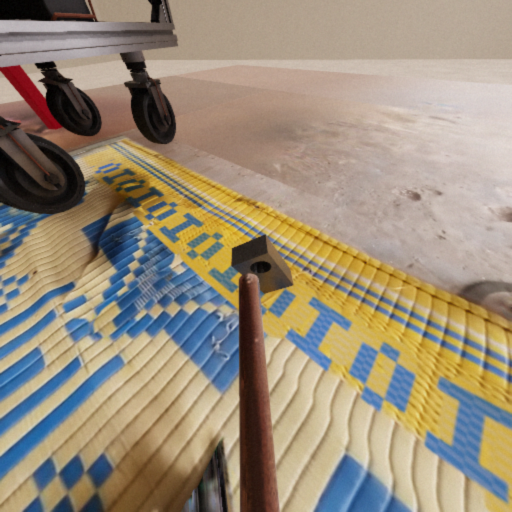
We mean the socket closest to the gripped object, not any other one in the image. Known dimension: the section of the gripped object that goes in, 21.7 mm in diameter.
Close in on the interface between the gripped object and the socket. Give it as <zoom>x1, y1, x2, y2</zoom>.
<zoom>200, 220, 330, 350</zoom>
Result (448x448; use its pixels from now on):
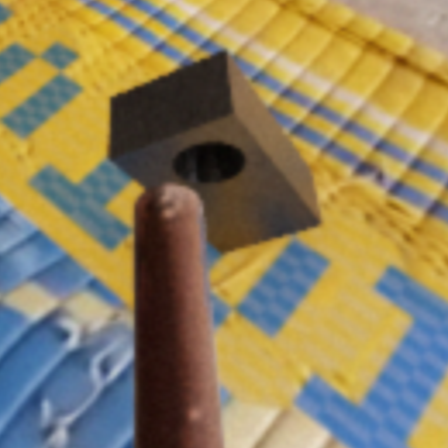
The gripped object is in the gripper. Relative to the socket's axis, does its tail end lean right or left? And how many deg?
Right, 1°
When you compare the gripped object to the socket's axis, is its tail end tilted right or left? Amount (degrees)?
Right, 1°
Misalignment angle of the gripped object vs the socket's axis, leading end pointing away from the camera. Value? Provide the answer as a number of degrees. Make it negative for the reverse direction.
2
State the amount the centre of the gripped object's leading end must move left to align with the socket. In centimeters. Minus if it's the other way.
-1.47
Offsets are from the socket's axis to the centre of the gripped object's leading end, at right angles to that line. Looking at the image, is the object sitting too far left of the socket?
Yes
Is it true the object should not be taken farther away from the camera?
No
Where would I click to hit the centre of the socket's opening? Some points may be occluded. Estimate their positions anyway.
(209, 164)
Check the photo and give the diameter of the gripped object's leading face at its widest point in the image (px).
67 px
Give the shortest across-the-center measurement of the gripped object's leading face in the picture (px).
36 px
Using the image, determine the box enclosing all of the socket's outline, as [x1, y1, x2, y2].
[173, 142, 245, 183]
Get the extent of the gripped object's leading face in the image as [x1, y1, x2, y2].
[134, 183, 200, 219]
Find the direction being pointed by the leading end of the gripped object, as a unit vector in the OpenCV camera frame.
[-0.07, -0.77, 0.64]
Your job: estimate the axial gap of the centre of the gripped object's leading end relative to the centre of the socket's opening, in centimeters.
2.05 cm
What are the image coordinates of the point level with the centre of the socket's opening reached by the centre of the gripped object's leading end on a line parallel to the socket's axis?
(165, 149)
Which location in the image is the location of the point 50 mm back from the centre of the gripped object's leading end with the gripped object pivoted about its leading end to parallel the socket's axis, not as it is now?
(173, 365)
